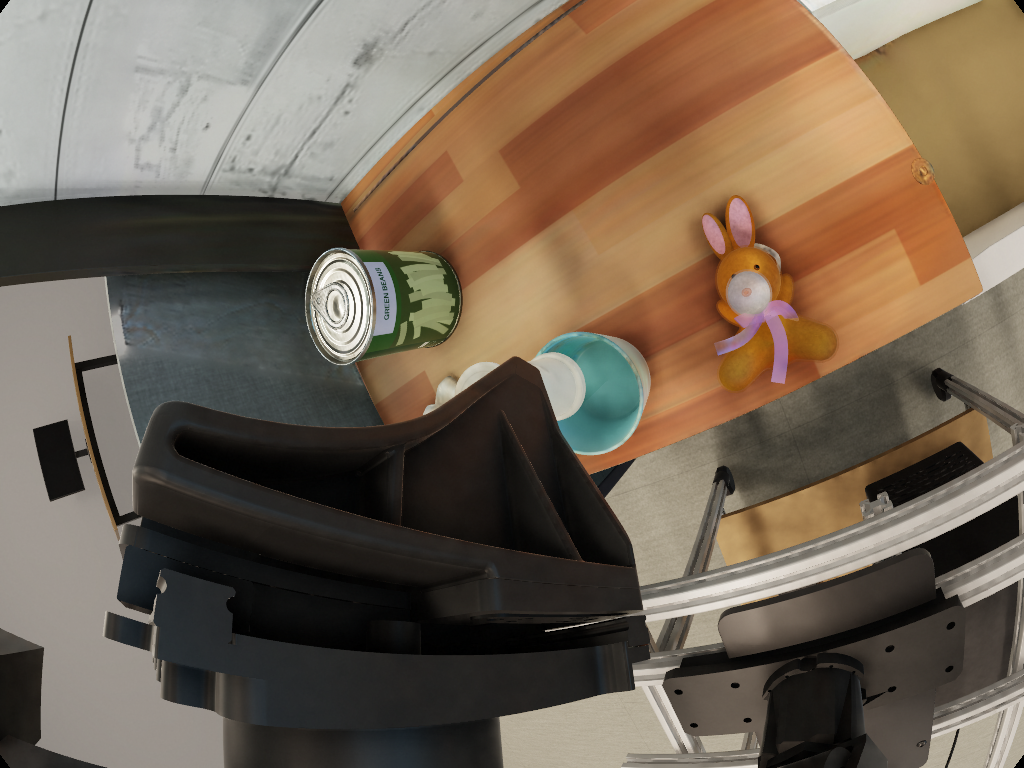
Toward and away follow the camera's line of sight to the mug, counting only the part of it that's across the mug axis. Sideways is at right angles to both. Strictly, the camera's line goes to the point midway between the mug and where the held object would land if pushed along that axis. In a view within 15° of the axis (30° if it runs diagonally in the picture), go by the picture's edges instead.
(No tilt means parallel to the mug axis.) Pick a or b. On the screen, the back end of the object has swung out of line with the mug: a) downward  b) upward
b
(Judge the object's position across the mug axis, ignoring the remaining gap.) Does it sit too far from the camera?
Yes.
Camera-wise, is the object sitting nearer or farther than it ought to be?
farther
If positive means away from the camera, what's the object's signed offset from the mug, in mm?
+2.1 mm
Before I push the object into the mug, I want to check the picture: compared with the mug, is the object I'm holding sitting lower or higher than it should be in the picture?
higher
